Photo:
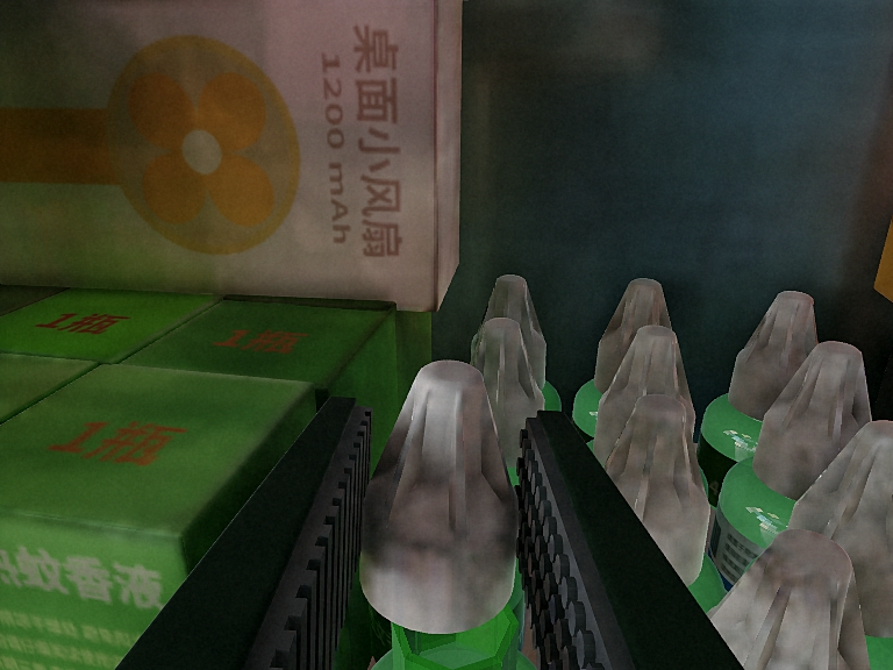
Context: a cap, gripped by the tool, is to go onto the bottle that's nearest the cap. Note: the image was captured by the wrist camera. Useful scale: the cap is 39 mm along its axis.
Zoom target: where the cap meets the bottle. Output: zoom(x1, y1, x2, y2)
zoom(170, 170, 670, 670)
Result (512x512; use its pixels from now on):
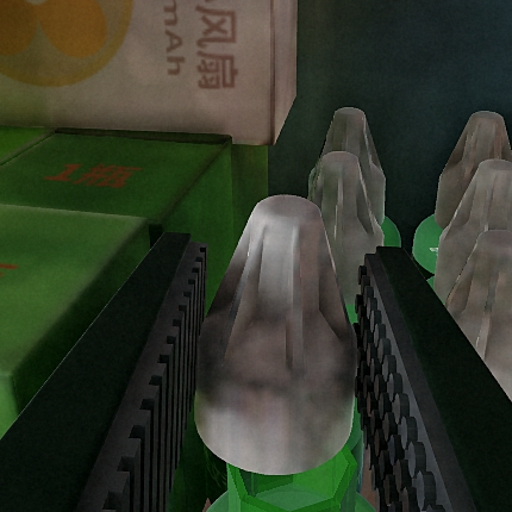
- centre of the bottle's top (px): (292, 462)
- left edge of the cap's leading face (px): (194, 408)
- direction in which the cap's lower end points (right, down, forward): [-0.06, 0.93, 0.37]
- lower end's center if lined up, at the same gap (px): (292, 440)
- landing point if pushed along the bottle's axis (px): (273, 432)
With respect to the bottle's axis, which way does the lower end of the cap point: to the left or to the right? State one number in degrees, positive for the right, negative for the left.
-4
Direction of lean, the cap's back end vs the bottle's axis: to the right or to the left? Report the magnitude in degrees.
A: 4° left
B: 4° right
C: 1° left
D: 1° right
B
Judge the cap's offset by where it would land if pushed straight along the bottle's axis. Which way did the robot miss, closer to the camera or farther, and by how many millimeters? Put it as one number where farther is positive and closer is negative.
+6.4 mm
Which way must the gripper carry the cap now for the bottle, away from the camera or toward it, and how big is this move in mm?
Toward the camera, 6.4 mm.
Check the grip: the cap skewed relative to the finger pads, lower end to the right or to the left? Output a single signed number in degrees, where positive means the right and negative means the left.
0
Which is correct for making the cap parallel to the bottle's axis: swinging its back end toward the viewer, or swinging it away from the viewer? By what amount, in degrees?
1° toward
